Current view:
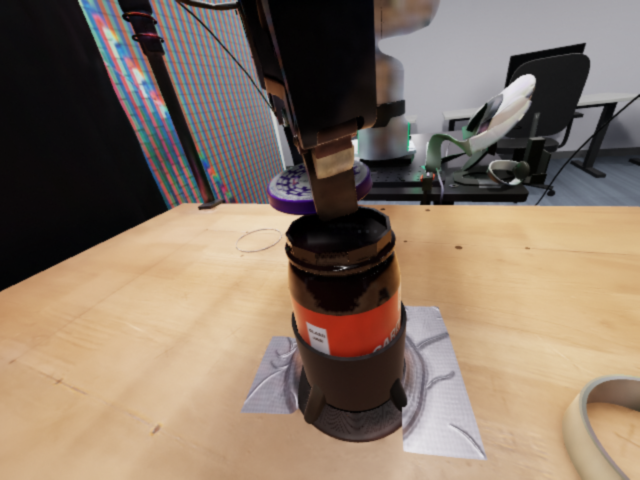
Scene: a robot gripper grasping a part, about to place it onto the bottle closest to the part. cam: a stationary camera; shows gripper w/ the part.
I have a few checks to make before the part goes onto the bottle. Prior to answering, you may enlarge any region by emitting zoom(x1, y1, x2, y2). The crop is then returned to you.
zoom(210, 110, 430, 330)
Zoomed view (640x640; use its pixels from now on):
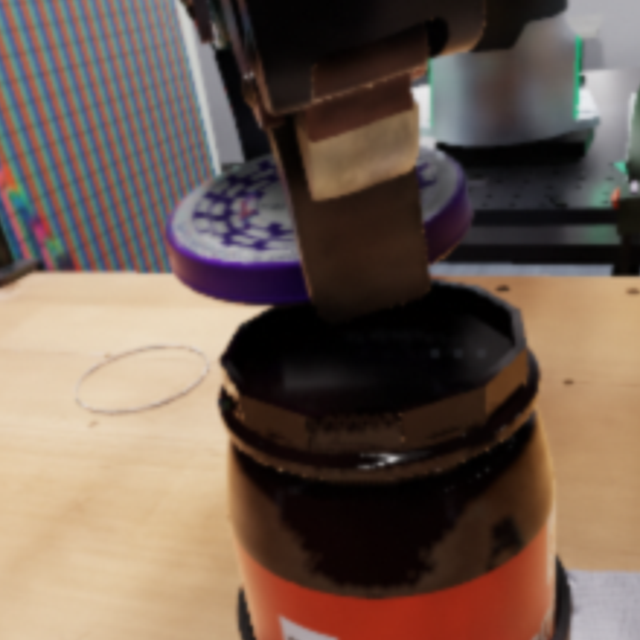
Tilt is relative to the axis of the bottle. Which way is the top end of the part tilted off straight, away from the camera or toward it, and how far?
Toward the camera, 6 degrees
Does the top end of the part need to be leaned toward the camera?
No
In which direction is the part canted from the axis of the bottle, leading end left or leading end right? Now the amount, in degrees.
Right, 2 degrees
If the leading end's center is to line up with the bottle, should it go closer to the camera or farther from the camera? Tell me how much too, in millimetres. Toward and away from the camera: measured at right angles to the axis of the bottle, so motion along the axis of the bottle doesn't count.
Closer, 27.8 mm
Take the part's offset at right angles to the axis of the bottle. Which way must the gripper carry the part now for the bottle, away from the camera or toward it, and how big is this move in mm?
Toward the camera, 27.8 mm.
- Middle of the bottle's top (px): x=370, y=334
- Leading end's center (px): x=319, y=230
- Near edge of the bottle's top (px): x=385, y=415
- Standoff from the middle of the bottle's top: 13.8 mm
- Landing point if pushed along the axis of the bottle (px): x=327, y=287
